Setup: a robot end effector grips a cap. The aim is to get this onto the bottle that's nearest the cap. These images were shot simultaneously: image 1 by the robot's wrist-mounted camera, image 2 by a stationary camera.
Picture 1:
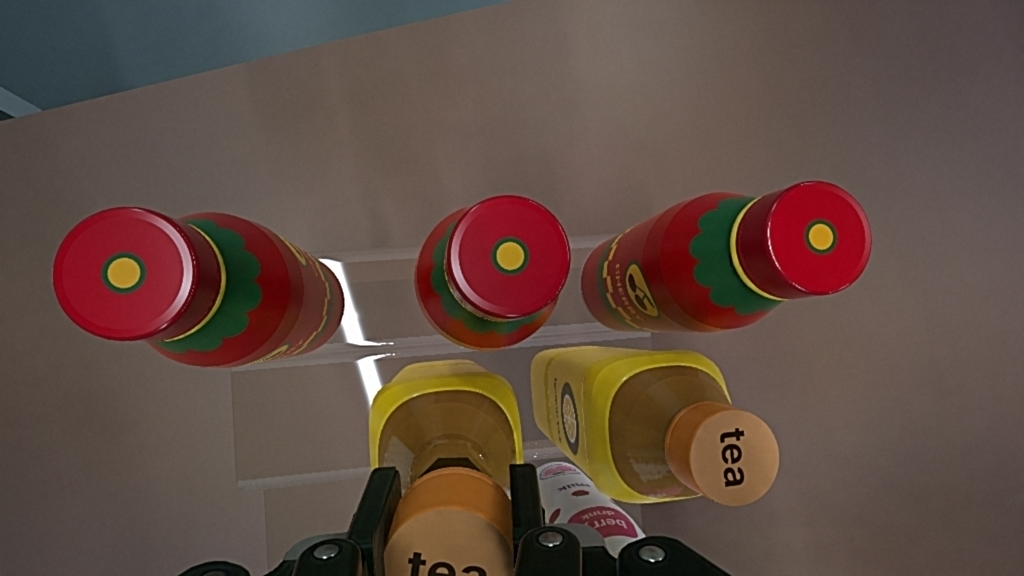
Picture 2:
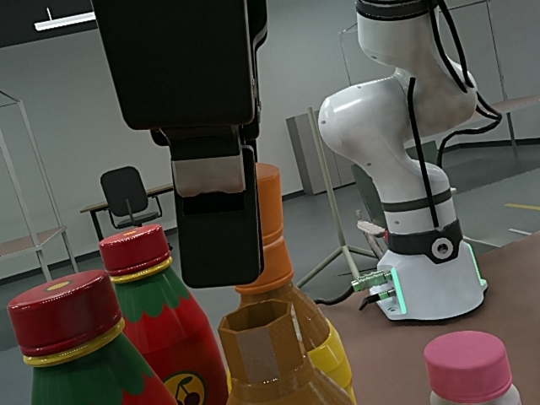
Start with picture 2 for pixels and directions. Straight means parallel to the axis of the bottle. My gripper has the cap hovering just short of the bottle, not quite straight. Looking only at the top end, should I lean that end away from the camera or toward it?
Away from the camera.
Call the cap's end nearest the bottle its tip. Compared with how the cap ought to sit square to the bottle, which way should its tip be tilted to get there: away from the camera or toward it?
Toward it
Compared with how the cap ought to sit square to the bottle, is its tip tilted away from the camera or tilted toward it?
Away from the camera
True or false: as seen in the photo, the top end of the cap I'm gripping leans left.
False
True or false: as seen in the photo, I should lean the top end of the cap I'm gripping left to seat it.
True
